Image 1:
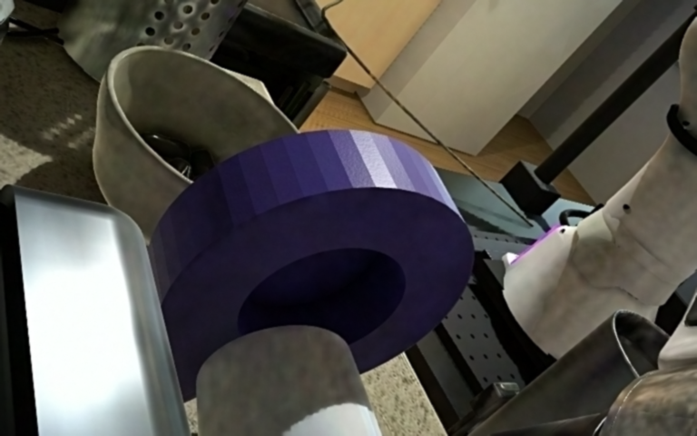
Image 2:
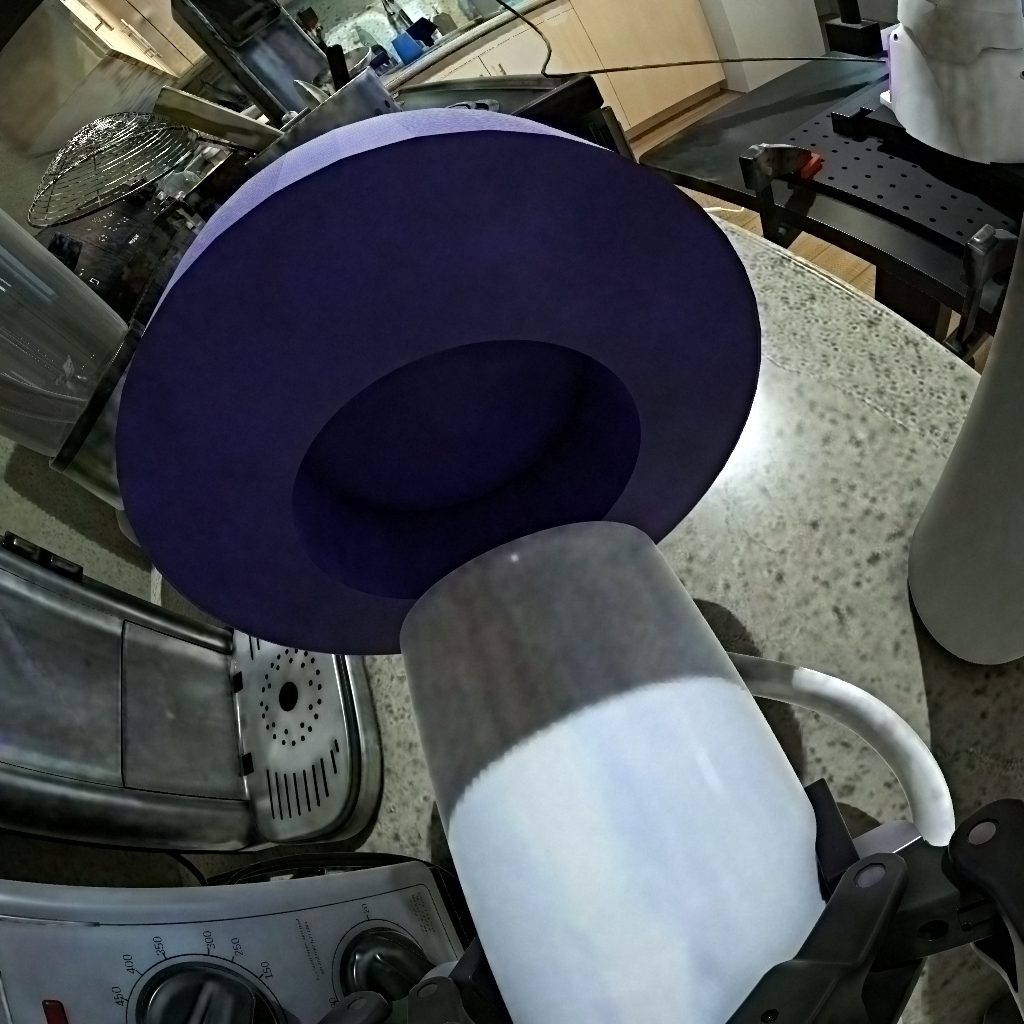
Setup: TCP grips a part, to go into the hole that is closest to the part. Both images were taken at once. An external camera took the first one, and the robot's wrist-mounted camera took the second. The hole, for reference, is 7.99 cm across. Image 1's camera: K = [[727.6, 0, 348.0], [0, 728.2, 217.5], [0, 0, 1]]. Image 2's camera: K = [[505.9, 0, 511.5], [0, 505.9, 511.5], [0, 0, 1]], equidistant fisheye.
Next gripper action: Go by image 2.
Swing the part's rear end 5 degrees closer to the camera, pivoting on its leading end. Shift the part 2.4 mm left and 34.9 mm closer to the camera. Then push it straight in.
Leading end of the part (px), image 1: (273, 364)
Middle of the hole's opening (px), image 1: (323, 307)
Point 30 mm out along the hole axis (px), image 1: (343, 362)
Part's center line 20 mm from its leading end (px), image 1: (281, 403)
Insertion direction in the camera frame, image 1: [-0.30, -0.71, 0.63]
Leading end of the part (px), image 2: (527, 595)
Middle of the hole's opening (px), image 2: (477, 499)
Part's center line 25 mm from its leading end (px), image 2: (562, 680)
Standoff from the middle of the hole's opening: 9.0 mm
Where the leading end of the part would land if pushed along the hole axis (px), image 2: (516, 568)
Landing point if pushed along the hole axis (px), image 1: (269, 348)
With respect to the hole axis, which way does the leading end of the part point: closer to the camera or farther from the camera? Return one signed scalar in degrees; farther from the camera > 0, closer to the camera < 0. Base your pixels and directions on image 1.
-2
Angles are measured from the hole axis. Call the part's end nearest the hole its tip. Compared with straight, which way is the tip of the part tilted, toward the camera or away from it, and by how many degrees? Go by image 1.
Toward the camera, 2°
